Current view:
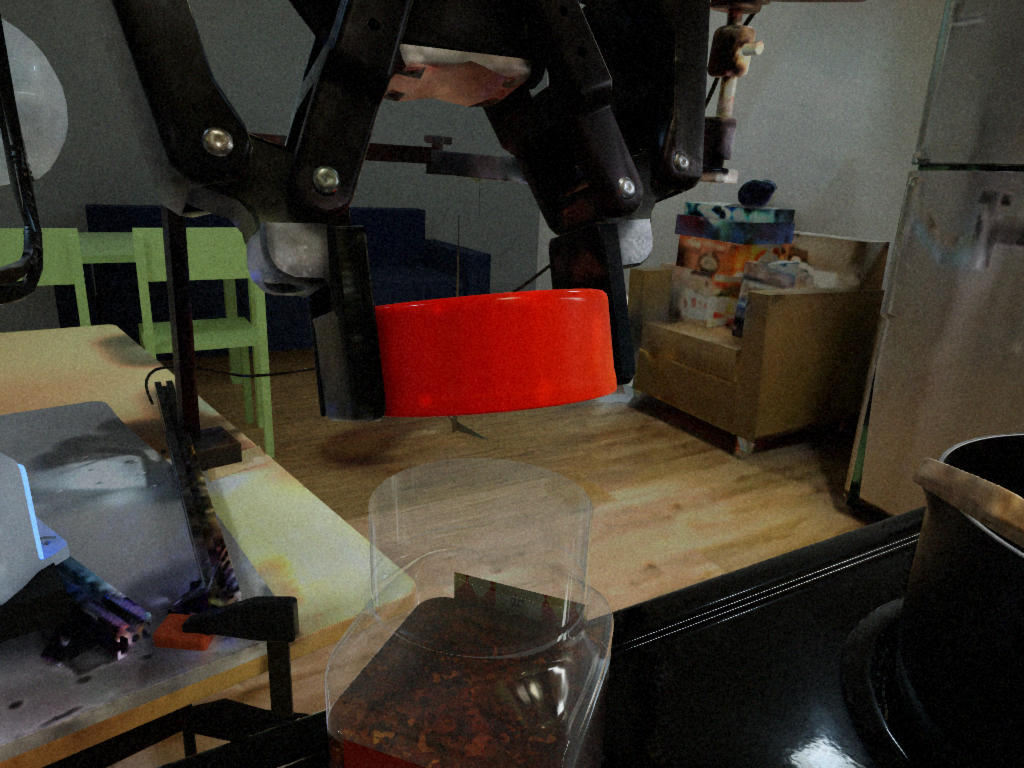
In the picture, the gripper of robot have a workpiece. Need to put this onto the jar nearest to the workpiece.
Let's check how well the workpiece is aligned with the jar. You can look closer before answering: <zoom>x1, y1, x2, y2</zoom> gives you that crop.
<zoom>280, 140, 740, 600</zoom>
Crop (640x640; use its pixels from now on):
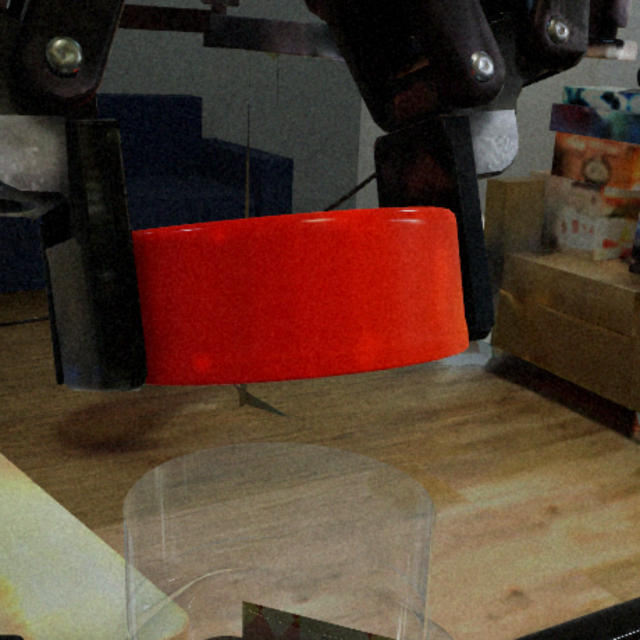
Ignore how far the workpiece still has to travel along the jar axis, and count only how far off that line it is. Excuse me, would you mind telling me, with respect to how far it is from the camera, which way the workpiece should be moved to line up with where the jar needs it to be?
Nearer the camera
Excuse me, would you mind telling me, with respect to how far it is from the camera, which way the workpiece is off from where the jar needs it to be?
Too far from the camera
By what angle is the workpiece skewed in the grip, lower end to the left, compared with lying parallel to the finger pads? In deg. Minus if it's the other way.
0
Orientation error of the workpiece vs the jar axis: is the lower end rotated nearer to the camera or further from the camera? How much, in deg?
nearer, 12 degrees
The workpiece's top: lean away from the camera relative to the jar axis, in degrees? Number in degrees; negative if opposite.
12
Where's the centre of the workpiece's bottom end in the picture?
[295, 363]
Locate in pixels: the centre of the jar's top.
[282, 502]
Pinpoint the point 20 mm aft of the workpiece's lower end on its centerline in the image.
[283, 237]
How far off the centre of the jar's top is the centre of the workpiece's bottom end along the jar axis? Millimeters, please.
22.0 mm
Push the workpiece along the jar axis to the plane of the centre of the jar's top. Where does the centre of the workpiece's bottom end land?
[290, 489]
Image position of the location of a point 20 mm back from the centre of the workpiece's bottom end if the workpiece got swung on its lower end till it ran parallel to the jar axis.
[299, 240]
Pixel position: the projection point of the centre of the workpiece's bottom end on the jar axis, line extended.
[286, 373]
